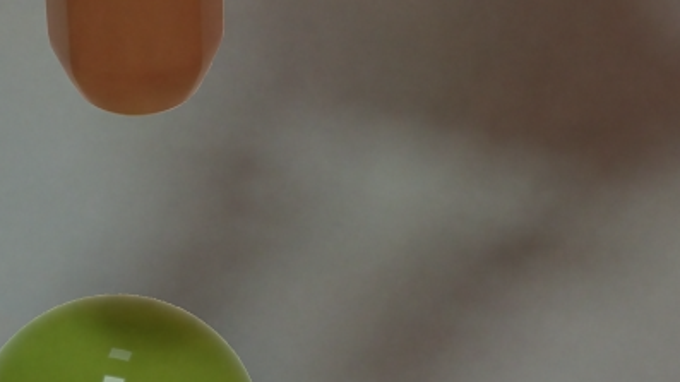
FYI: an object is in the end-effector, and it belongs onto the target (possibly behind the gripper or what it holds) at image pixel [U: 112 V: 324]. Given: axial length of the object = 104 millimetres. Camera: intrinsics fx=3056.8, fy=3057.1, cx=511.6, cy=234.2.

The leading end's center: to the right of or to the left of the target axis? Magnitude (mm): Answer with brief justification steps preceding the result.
Leading end at [148, 286], target at [112, 324]
Gap along the axis ≈ 5.1 mm
Pushed straight on, it lands at [149, 321]
Its miss has a component of 36.5 px right
Scale that way ≈ 8.83 px/mm
Offset = 36.5 / 8.83 = 4.1 mm
=> right, 4.1 mm
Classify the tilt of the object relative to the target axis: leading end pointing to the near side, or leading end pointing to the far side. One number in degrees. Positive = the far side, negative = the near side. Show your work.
If it were straight, the object would be seen about 54° from end-on
It's seen about 55° from end-on
Its upper end leans 55 - 54 = 1° to the far side, so its leading end points to the near side
=> -1
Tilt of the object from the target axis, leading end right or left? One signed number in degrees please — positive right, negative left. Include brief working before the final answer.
Leading end at [148, 286]
30 mm back along its center line: [138, 59]
If it were straight, that would be at [143, 61]
The difference has a component of 5.2 px left
At about 9.36 px/mm, that's 5.2 / 9.36 = 0.6 mm
Its upper end leans asin(0.6 / 30) = 1° that way, so its leading end points right
=> 1
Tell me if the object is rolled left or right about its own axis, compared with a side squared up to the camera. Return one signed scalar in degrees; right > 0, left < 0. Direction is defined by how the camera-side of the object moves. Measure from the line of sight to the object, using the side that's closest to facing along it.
22
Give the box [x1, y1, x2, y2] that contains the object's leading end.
[29, 217, 269, 359]
